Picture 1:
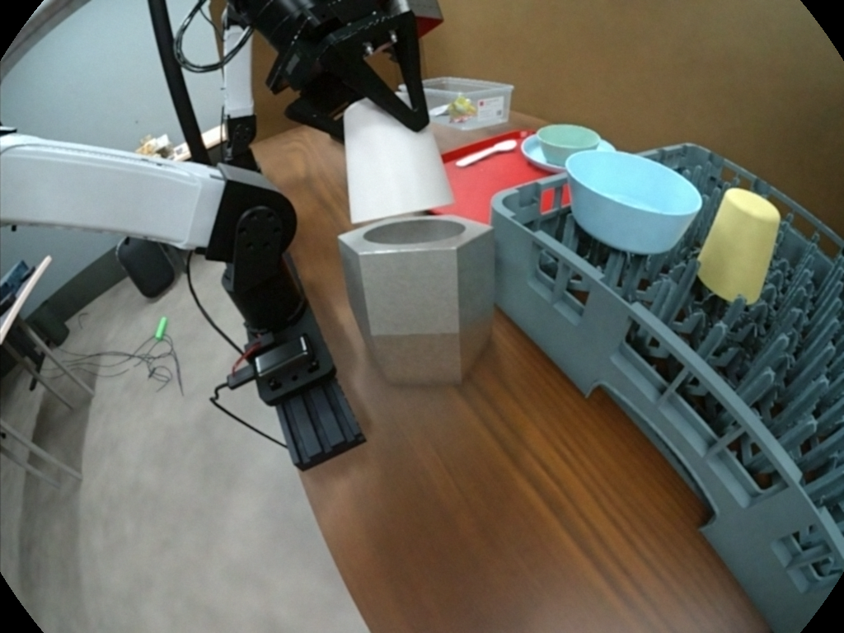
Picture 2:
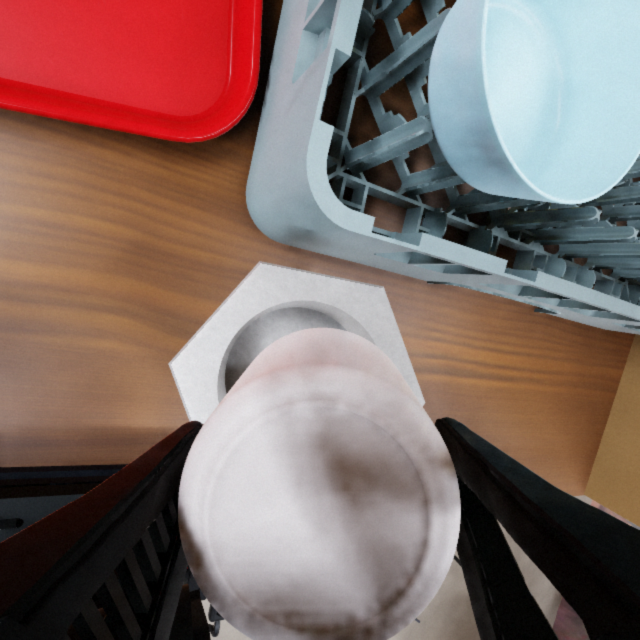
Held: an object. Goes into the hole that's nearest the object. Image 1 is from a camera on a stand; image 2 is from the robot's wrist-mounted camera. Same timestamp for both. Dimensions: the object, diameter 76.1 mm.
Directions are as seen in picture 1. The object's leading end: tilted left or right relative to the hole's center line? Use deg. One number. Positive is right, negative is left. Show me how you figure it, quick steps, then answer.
Leading end at (403, 213)
50 mm back along its center line: (390, 147)
If it were straight, that would be at (397, 145)
The difference has a component of 7.4 px left
At about 1.41 px/mm, that's 7.4 / 1.41 = 5.2 mm
Its back end leans asin(5.2 / 50) = 6° that way, so its leading end points right
Answer: 6

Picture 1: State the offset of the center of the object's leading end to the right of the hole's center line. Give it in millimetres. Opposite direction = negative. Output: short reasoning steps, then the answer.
Leading end at (403, 213), hole at (414, 230)
Gap along the axis ≈ 16.0 mm
Pushed straight in, it lands at (405, 234)
Its miss has a component of 9.1 px left
Scale that way ≈ 1.32 px/mm
Offset = 9.1 / 1.32 = 6.9 mm
Answer: -6.9

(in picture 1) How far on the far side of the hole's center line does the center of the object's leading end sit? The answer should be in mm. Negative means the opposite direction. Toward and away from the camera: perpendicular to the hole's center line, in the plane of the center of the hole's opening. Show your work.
Leading end at (403, 213), hole at (414, 230)
Gap along the axis ≈ 16.0 mm
Pushed straight in, it lands at (405, 234)
Its miss has a component of 3.4 px to the near side
Scale that way ≈ 0.31 px/mm
Offset = 3.4 / 0.31 = 11.0 mm
Answer: -11.0

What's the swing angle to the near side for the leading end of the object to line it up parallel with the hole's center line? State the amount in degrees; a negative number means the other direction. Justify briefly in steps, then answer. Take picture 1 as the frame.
If it were straight, the object would be seen about 80° from end-on
It's seen about 89° from end-on
Its back end leans 89 - 80 = 9° to the far side, so its leading end points to the near side
Answer: -9

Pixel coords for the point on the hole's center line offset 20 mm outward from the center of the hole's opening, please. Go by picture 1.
(412, 204)

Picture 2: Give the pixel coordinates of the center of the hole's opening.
(304, 384)

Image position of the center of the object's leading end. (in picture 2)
(322, 416)

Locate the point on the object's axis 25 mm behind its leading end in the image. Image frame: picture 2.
(321, 432)

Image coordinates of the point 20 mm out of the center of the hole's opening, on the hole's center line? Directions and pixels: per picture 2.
(310, 390)

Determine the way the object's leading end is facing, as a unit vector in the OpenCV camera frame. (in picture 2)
[0.01, 0.05, 1.00]

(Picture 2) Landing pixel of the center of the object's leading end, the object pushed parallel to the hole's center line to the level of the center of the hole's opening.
(316, 409)

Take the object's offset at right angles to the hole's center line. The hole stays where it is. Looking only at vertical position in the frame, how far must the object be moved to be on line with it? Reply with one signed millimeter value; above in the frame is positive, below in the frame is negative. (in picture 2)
+11.7 mm

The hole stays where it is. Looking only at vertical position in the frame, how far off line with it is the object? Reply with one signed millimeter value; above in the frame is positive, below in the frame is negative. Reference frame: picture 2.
-11.7 mm
